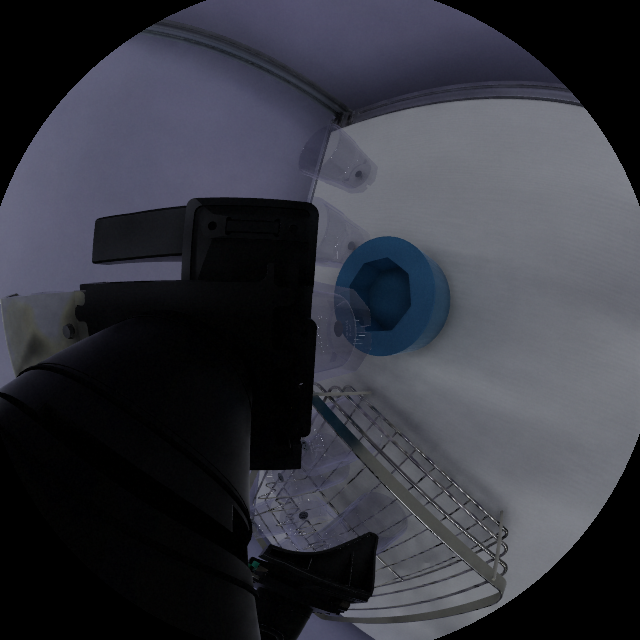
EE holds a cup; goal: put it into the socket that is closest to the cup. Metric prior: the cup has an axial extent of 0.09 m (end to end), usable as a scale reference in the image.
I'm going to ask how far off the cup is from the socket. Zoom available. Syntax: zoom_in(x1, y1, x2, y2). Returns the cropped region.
zoom_in(290, 220, 530, 460)
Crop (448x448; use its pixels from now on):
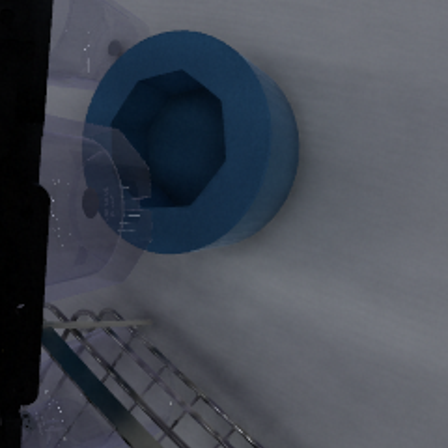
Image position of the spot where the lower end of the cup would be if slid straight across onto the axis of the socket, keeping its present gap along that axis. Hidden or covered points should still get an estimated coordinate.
(89, 123)
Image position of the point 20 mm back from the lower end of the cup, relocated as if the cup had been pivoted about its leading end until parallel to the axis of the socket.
(70, 206)
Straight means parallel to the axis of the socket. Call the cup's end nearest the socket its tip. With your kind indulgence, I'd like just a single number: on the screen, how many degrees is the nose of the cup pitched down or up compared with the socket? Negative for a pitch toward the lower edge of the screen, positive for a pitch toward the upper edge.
+4°
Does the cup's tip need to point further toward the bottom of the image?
Yes
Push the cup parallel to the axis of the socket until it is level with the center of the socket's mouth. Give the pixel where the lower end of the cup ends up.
(177, 207)
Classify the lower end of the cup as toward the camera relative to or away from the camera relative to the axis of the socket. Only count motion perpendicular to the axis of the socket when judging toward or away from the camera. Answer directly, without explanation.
Toward
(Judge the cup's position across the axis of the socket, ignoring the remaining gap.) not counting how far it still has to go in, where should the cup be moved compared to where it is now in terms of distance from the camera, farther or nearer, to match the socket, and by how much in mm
farther, 14 mm
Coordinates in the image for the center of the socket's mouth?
(163, 139)
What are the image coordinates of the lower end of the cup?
(104, 206)
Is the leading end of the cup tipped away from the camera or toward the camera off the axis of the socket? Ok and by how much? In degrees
Toward, 15°
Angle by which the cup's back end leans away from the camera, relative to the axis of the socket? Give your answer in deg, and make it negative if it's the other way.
15
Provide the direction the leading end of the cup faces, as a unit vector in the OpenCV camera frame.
[0.89, 0.00, 0.46]
